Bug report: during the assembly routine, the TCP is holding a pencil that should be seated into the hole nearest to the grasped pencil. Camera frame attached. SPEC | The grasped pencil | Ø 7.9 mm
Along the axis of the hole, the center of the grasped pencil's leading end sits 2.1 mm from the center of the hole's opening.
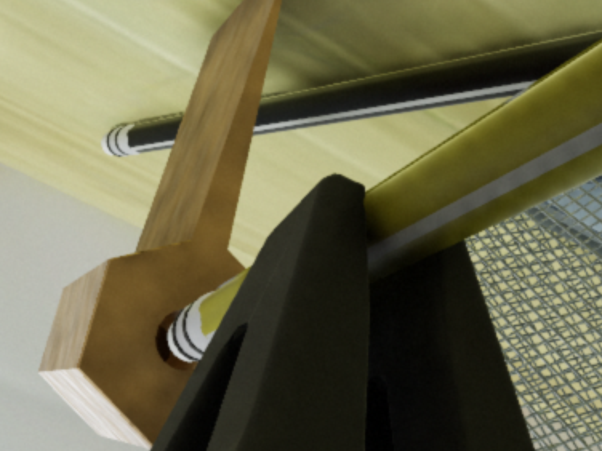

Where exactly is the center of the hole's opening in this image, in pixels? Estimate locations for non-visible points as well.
[186, 339]
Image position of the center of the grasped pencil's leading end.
[189, 338]
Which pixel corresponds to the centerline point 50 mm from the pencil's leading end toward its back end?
[329, 261]
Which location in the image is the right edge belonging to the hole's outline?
[216, 340]
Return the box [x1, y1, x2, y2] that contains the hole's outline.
[155, 308, 216, 371]
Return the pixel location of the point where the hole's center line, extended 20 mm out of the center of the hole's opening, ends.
[222, 333]
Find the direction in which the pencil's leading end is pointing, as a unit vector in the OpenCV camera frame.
[-0.33, 0.27, 0.90]
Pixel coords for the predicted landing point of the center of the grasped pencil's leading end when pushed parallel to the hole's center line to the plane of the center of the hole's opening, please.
[186, 339]
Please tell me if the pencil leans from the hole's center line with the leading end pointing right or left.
left
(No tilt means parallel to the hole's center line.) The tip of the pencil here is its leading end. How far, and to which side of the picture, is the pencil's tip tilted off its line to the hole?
3° to the left
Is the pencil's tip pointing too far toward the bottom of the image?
Yes
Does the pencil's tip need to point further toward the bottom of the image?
No
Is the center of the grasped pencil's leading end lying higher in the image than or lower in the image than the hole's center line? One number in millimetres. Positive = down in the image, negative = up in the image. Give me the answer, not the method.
0
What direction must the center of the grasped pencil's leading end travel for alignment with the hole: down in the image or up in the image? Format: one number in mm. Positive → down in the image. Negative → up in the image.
0
